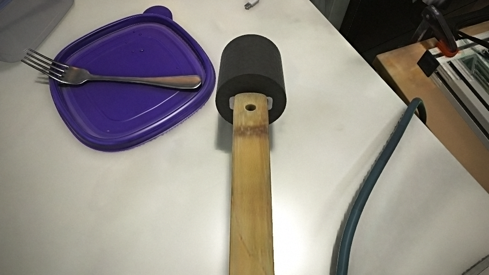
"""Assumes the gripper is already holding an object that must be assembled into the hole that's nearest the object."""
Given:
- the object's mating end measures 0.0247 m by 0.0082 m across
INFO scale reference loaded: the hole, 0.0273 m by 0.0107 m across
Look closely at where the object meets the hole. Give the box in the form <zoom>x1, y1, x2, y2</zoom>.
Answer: <zoom>190, 50, 310, 170</zoom>
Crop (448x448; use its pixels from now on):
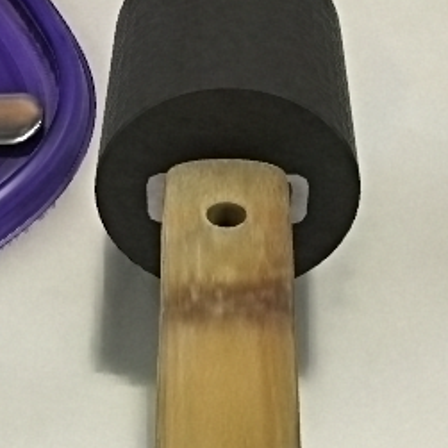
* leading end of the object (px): [225, 171]
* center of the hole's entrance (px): [227, 198]
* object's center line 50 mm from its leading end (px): [226, 344]
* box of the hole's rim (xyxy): [162, 178, 292, 219]
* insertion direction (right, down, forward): [0.02, -0.71, 0.70]
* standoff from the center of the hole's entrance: 0.33 cm
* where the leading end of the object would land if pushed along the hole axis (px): [225, 161]
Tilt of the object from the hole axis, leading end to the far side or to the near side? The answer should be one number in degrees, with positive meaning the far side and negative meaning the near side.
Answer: 1
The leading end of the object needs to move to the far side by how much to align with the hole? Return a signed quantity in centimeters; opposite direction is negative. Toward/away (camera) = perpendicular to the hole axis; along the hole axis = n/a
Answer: 1.00
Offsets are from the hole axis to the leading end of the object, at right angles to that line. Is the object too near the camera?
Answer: Yes
